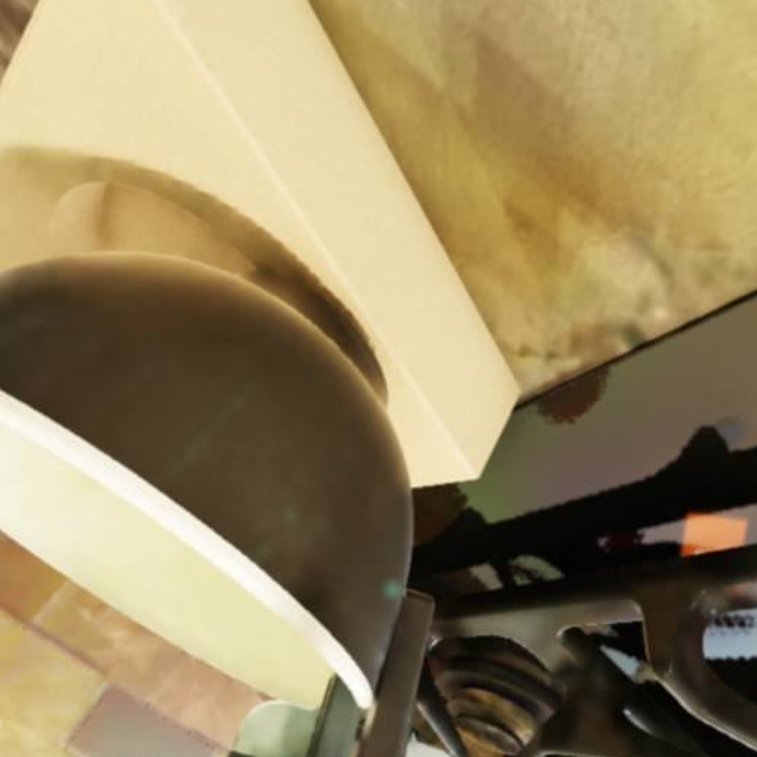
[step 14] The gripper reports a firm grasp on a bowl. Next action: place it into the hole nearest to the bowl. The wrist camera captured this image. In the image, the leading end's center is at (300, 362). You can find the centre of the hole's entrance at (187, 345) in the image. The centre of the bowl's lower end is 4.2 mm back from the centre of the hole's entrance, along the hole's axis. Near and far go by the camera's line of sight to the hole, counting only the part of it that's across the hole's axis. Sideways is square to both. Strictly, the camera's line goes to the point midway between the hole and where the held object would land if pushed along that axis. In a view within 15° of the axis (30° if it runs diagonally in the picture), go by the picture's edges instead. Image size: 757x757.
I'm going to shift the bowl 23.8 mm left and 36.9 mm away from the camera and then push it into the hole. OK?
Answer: Not yet. Swing the bowl's rear end 5 degrees toward the camera, pivoting on its leading end. Then make that move, and slide it straight in.
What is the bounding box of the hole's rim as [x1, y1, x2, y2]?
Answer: [49, 182, 322, 458]
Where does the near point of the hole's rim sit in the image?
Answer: (251, 262)
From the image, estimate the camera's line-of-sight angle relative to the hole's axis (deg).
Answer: 57 degrees
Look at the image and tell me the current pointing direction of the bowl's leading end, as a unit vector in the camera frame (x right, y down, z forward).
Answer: [0.46, -0.76, 0.45]
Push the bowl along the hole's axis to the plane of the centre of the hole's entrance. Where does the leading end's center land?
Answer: (308, 353)
